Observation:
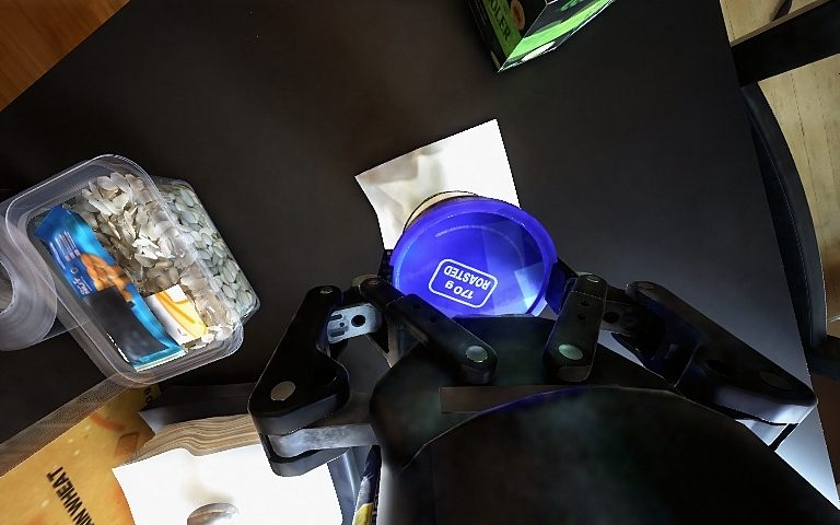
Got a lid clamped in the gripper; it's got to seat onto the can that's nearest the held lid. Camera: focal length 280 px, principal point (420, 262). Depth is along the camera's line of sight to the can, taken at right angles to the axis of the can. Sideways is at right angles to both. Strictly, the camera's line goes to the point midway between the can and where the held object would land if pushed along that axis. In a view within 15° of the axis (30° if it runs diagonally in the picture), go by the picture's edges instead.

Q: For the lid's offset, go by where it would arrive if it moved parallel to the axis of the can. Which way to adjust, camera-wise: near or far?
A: Near.
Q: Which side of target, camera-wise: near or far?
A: Far.
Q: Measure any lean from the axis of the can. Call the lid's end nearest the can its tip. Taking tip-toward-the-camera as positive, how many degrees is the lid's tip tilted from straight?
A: 11 degrees
